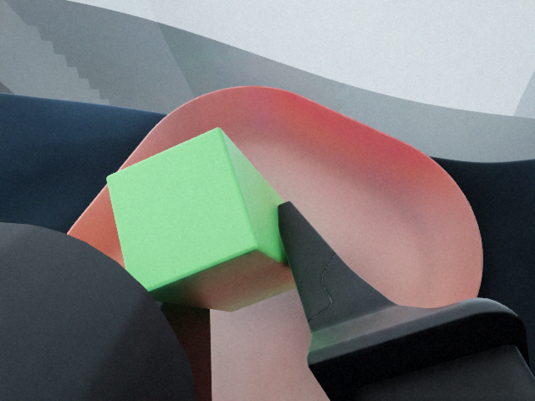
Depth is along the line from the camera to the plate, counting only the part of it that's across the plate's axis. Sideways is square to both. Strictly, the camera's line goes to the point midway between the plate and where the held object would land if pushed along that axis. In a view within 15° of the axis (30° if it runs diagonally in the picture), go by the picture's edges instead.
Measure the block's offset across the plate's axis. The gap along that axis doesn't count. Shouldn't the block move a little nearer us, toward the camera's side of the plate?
No
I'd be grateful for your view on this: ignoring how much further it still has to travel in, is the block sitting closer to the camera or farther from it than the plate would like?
closer
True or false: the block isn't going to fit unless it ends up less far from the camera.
False
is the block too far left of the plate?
no
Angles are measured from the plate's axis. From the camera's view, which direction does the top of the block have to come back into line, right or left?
Right
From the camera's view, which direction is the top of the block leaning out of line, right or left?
Left
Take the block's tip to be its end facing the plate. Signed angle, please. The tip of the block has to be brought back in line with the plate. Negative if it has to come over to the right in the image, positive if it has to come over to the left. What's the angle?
12.0°
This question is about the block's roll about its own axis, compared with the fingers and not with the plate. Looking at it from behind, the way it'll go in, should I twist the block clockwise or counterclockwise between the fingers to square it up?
clockwise
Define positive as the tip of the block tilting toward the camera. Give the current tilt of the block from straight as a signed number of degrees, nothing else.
-4.1
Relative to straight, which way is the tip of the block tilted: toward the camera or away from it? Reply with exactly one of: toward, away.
away
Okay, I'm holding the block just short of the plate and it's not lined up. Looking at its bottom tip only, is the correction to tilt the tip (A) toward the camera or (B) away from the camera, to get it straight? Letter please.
A
